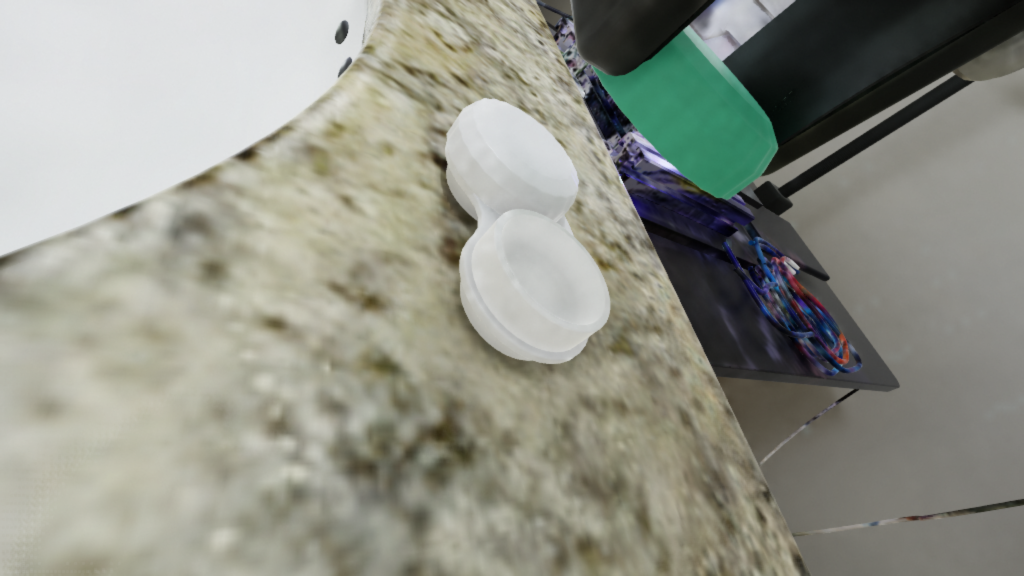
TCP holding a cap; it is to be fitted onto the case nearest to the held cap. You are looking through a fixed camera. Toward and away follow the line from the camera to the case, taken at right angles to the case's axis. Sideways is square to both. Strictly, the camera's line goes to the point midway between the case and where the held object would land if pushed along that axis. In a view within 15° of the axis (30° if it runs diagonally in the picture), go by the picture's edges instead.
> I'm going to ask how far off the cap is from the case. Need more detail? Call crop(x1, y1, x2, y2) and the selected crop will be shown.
crop(380, 40, 840, 500)
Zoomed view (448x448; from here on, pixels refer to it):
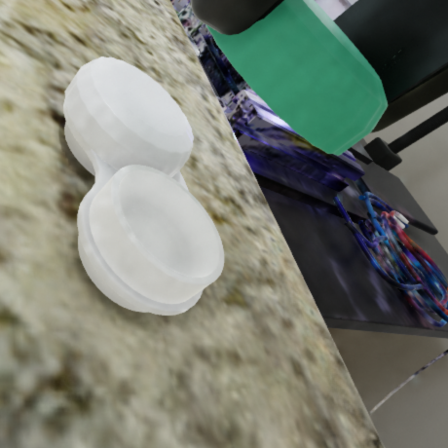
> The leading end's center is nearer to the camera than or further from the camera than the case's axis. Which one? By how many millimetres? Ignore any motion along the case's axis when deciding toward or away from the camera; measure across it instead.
further, 6 mm
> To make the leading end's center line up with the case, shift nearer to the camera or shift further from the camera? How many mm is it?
nearer, 6 mm
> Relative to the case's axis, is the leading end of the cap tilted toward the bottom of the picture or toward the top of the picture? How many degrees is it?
up, 1°
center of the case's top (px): (171, 220)
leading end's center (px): (273, 77)
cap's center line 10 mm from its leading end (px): (328, 25)
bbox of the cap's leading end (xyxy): [199, 2, 341, 156]
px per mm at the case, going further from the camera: 2.8
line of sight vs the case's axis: 59°
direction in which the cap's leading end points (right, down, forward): [-0.60, 0.54, 0.59]
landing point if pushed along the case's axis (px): (162, 187)
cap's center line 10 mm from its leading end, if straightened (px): (327, 24)
